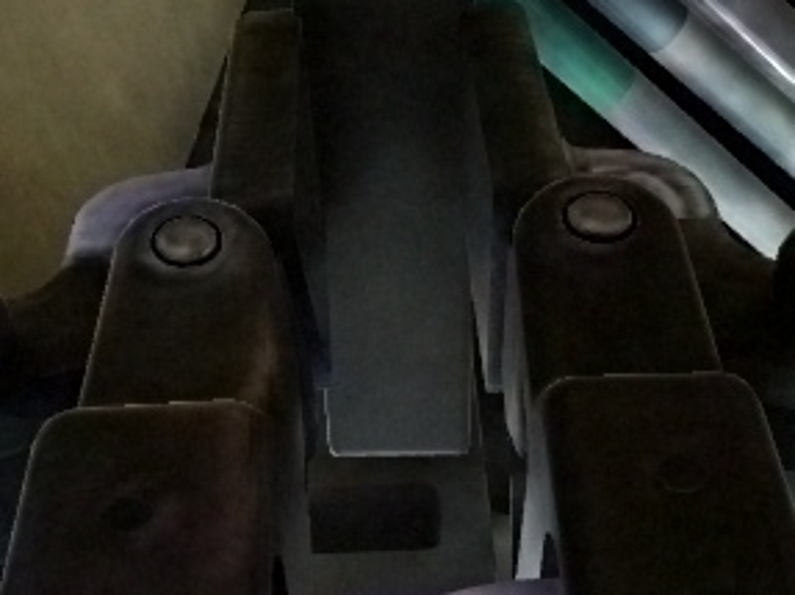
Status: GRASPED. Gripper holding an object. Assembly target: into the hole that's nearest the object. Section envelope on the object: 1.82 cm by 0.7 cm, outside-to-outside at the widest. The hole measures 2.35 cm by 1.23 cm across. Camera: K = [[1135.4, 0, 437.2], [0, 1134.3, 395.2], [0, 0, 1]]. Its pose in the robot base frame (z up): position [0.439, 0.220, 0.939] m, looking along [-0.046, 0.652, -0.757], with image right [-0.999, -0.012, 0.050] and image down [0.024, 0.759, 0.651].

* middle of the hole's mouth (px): (354, 518)
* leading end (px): (400, 443)
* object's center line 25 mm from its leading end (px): (394, 277)
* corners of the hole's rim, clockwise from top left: (271, 489), (438, 482), (443, 548), (265, 556)
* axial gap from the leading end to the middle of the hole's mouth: 11.9 mm
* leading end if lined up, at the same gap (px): (349, 454)
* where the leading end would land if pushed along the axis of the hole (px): (402, 506)
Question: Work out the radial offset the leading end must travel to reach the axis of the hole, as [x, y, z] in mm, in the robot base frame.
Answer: [6.6, 0.1, 1.8]
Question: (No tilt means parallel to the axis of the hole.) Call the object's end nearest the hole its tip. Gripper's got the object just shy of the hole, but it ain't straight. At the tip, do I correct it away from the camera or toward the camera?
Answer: Away
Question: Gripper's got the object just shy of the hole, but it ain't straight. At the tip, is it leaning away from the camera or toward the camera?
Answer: Toward
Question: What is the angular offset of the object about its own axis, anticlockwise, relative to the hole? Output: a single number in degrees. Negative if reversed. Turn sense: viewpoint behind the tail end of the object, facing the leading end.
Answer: -2
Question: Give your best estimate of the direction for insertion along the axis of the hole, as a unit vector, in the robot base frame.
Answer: [-0.02, 1.00, 0.00]
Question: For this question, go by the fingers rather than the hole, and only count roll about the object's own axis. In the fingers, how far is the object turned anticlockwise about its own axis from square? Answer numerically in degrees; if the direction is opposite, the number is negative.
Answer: -2
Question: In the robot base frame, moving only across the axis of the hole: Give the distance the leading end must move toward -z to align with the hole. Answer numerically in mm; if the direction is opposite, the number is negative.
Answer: -1.8
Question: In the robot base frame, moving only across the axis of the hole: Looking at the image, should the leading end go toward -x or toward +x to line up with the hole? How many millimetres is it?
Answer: 6.6 mm +x
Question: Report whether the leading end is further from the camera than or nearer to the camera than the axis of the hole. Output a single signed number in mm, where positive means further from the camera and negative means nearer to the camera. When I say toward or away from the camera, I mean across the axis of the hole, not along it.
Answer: 1.6
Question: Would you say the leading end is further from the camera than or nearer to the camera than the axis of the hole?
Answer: further
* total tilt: 4 deg
